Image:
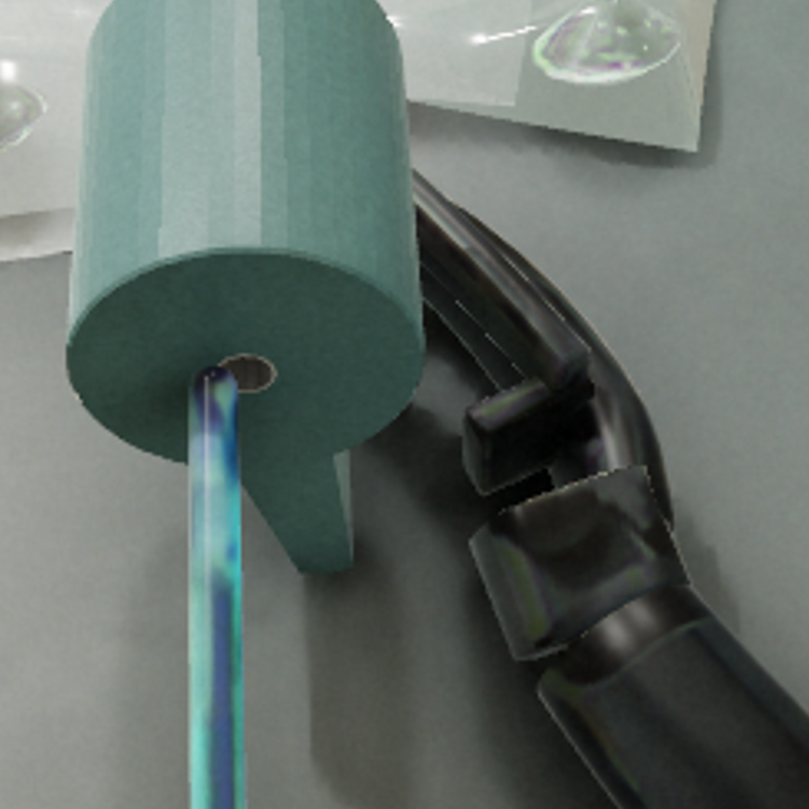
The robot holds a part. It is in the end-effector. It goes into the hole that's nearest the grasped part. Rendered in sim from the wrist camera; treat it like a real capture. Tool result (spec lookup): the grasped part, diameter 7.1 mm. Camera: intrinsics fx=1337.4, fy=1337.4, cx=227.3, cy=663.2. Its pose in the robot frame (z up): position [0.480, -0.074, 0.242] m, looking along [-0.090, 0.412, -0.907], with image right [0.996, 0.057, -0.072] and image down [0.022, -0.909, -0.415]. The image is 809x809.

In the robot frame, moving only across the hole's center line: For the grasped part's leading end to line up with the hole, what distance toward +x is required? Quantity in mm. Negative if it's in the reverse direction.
5
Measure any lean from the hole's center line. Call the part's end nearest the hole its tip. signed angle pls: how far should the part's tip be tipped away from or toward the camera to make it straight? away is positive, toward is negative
+5°
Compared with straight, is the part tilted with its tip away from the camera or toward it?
It's tilted with its tip toward the camera.
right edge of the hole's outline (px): [273, 374]
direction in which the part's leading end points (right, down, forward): [-0.01, -0.94, 0.34]
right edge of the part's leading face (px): [236, 375]
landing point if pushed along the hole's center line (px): [213, 374]
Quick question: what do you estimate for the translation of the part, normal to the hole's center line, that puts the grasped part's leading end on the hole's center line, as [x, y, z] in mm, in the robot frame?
[4.6, 0.3, -0.3]
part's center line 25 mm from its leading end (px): [215, 530]
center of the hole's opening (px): [245, 374]
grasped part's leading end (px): [213, 376]
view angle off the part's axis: 58°
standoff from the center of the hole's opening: 0 mm
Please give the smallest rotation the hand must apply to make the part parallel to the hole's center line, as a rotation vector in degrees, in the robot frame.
[-5, 0, 0]
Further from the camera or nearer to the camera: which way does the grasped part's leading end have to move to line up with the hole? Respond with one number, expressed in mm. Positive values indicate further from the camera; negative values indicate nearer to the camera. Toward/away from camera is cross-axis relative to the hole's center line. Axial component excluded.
0
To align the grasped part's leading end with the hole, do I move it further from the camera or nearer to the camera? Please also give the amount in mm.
0 mm
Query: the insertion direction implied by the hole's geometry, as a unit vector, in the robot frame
[-0.06, 1.00, 0.00]
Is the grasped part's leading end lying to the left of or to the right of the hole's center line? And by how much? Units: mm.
5 mm left
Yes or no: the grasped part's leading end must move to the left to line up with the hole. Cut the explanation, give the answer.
no
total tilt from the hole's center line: 5°
